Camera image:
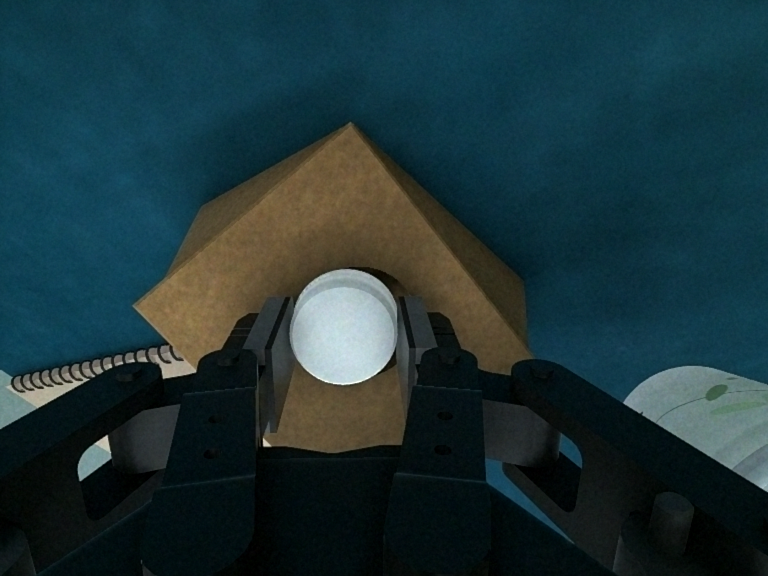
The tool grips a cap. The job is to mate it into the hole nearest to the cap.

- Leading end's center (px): (346, 318)
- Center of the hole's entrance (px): (358, 323)
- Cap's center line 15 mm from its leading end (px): (344, 334)
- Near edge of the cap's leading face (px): (345, 268)
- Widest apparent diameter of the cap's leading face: 103 px
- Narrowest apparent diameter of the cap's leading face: 98 px
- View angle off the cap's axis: 17°
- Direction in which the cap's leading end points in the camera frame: [-0.04, -0.25, 0.97]
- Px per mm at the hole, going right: 3.3
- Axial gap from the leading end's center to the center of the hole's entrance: 1.5 mm
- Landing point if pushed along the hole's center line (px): (346, 316)
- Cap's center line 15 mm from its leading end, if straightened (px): (345, 335)
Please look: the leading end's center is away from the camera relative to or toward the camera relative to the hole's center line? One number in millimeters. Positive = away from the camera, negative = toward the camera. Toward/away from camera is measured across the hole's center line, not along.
-2.2
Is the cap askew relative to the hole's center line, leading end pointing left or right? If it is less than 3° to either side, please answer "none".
none
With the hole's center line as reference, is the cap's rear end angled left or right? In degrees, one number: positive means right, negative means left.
-1
